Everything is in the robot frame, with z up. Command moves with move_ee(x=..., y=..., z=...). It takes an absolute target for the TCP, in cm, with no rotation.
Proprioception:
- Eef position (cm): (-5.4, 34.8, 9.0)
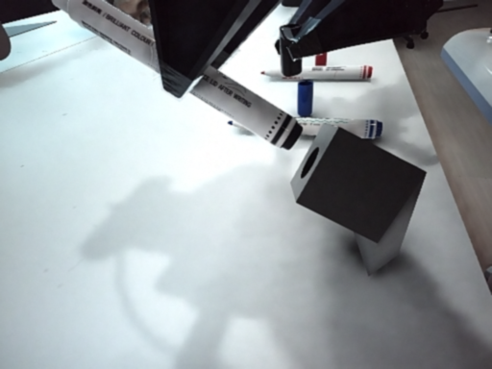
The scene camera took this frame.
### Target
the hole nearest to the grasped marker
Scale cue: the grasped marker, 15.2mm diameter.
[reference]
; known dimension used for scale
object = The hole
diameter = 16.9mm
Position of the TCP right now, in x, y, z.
(-5.4, 34.8, 9.0)
